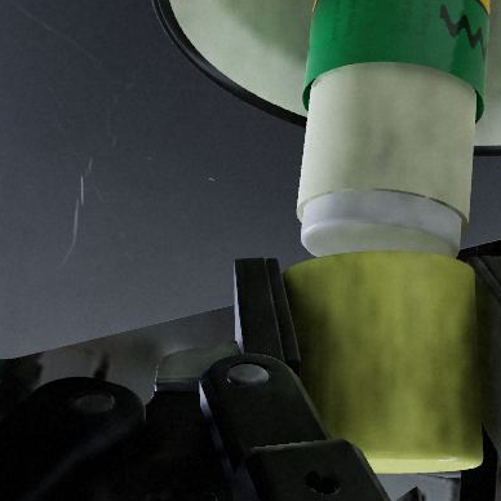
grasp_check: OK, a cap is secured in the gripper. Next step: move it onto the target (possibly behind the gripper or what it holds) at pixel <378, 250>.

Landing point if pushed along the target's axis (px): (378, 255)
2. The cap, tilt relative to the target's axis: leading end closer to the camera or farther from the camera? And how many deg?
Closer, 3°
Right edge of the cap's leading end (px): (473, 274)
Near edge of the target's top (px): (381, 222)
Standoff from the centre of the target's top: 3.5 mm
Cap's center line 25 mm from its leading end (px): (381, 435)
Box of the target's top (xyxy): [301, 222, 459, 275]
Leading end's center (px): (376, 276)
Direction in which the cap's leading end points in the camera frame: [0.01, -0.96, 0.27]
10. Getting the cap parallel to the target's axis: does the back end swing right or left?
Left
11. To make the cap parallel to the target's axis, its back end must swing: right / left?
Left
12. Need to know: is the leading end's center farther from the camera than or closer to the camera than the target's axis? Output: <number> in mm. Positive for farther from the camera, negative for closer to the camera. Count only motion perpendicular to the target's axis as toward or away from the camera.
2.4
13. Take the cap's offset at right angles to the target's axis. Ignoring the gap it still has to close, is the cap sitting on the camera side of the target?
No
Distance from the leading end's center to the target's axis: 2.4 mm
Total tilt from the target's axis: 8°
